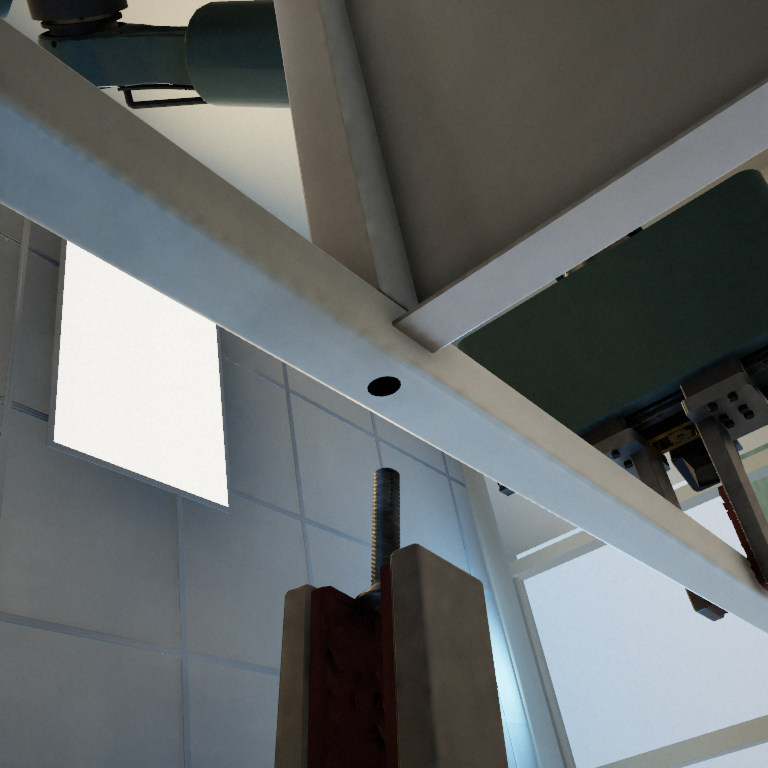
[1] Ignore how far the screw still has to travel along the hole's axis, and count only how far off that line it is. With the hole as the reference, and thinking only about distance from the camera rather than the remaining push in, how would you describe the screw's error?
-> Further from the camera than the target
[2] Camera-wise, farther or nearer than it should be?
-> Farther
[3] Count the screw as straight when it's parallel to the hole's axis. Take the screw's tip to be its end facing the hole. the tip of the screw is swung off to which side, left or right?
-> right
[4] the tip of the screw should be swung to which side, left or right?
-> left
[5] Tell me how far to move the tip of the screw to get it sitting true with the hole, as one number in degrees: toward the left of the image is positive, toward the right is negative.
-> 9°
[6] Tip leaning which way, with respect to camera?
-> Away from the camera.
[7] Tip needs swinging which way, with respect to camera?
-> Toward the camera.
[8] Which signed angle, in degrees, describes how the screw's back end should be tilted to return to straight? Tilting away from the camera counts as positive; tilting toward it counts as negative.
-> +5°
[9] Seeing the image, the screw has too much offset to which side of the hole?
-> The left
